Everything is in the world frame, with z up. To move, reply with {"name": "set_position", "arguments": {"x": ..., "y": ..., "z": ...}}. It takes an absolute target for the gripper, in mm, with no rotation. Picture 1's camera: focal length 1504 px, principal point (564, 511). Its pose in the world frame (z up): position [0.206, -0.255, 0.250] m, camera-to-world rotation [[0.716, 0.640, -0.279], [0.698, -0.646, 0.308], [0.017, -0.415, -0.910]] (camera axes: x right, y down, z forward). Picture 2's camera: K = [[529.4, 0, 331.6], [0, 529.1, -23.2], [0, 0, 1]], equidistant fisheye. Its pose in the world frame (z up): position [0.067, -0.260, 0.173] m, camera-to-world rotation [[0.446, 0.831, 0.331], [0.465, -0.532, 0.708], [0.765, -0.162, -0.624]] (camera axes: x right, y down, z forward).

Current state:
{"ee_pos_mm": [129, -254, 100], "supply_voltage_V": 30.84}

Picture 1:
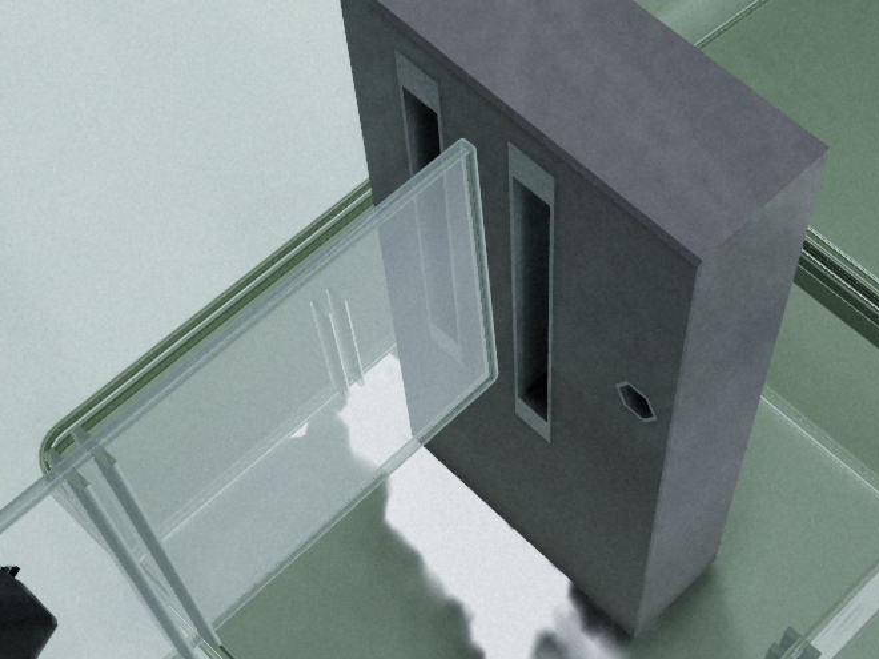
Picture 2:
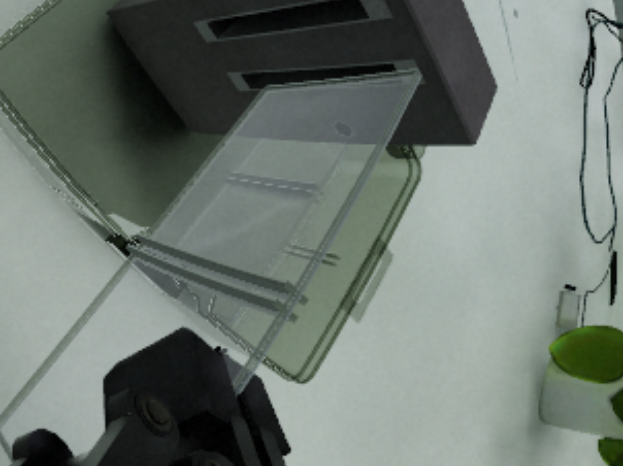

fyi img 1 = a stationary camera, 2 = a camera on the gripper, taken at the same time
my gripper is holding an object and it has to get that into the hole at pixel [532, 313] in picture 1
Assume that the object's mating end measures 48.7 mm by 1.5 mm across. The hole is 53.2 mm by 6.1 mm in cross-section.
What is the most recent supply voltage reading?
30.84 V
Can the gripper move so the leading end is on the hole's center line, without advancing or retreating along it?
{"name": "set_position", "arguments": {"x": 132, "y": -254, "z": 87}}
